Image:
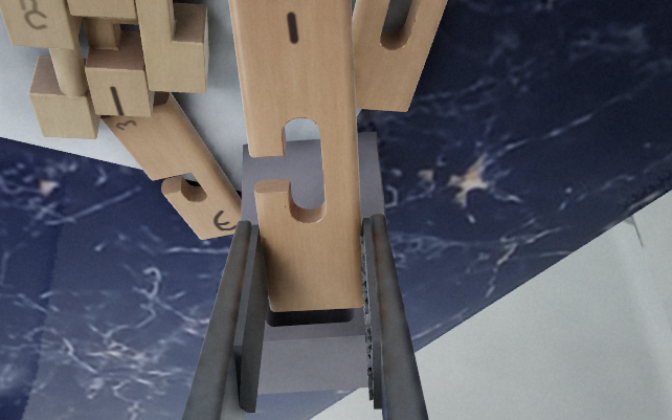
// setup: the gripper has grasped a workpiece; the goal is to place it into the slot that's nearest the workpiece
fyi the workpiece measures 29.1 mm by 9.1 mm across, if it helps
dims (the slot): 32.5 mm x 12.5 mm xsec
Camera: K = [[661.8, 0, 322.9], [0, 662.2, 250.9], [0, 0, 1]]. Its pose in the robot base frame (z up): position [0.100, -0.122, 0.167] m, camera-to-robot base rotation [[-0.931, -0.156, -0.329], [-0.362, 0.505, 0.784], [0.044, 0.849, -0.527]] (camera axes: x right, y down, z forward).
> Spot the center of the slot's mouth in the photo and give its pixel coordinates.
(309, 308)
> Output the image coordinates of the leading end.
(317, 302)
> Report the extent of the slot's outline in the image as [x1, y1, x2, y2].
[264, 291, 355, 326]
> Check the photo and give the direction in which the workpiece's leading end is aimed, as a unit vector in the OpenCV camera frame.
[0.07, 0.86, 0.51]
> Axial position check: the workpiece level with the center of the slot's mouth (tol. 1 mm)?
no
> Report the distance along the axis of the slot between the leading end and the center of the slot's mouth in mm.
32.1 mm
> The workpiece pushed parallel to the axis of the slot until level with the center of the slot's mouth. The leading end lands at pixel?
(323, 344)
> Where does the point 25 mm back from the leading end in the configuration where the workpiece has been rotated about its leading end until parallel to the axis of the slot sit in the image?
(311, 260)
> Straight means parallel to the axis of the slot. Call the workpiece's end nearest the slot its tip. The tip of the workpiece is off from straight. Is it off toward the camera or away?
toward
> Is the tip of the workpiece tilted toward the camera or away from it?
toward
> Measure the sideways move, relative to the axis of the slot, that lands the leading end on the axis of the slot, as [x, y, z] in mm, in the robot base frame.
[3.9, 1.8, -14.3]
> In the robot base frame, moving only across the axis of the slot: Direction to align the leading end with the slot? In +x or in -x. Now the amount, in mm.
+x, 3.9 mm
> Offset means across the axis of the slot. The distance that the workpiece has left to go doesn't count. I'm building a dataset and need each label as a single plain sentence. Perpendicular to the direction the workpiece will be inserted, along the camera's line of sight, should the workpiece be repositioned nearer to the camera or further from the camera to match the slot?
It should be repositioned further from the camera.
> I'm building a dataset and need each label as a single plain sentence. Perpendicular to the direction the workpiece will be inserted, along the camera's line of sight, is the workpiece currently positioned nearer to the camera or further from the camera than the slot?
It is positioned nearer to the camera.
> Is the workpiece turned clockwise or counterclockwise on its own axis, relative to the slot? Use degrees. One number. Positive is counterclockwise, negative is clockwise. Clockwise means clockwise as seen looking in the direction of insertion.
-1
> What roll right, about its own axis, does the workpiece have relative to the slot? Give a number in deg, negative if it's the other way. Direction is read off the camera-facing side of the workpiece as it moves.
-1
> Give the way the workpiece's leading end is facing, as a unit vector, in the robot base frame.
[-0.37, 0.81, 0.47]
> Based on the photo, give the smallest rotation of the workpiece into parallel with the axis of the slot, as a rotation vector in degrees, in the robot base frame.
[-25, -12, 0]
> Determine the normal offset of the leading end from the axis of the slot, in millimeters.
15.0 mm
